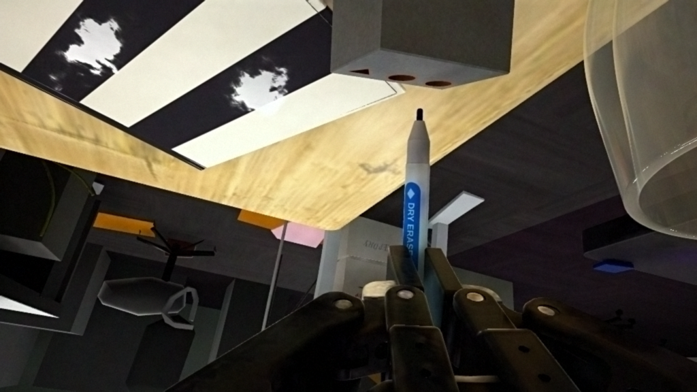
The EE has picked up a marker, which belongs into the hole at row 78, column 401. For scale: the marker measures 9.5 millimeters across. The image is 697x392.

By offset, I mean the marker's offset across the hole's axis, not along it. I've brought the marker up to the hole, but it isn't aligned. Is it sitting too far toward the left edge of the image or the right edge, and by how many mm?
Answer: The right edge, 7.8 mm
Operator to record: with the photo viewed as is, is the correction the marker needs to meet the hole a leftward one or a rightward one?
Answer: Leftward
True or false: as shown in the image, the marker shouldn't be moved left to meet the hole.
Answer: False
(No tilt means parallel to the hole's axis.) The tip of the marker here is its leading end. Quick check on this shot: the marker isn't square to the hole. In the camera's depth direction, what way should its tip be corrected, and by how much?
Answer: Toward the camera, 4.5°
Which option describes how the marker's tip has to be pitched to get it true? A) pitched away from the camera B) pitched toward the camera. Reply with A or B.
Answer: B
